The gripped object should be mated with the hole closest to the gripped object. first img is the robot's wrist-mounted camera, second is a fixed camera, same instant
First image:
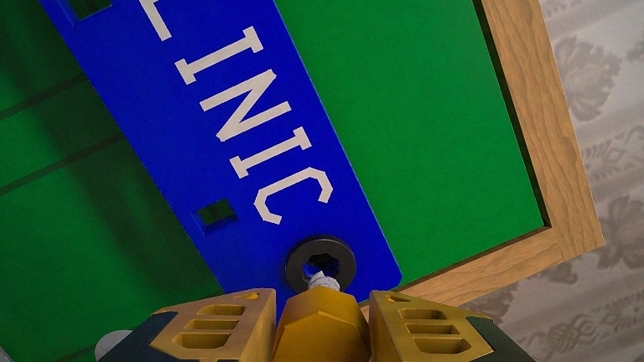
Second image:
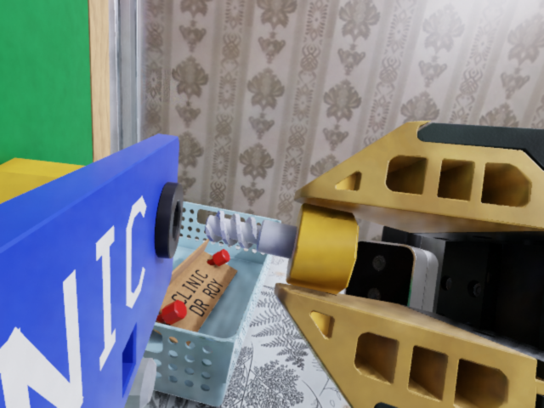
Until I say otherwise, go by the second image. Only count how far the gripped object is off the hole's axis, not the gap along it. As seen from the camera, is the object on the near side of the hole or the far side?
near
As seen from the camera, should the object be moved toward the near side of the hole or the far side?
far
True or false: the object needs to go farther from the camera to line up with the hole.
True
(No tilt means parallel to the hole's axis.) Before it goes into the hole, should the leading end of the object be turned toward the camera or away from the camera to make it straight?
toward
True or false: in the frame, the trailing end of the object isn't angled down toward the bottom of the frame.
False
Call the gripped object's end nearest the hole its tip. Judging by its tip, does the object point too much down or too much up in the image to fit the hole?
up
